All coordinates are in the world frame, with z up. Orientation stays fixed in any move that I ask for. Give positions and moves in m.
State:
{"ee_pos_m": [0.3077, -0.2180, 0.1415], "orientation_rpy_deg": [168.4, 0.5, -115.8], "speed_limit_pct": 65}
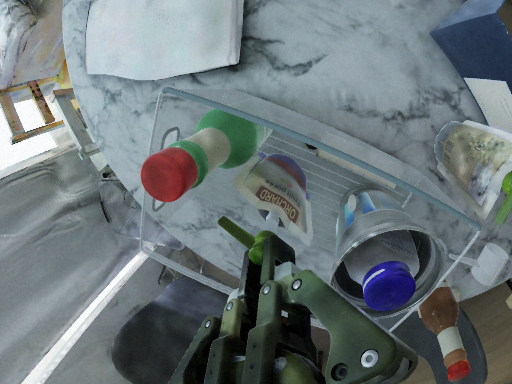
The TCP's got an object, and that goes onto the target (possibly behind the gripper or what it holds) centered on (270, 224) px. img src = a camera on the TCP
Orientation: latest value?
[168.4, 0.5, -115.8]
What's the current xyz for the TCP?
[0.3077, -0.2180, 0.1415]
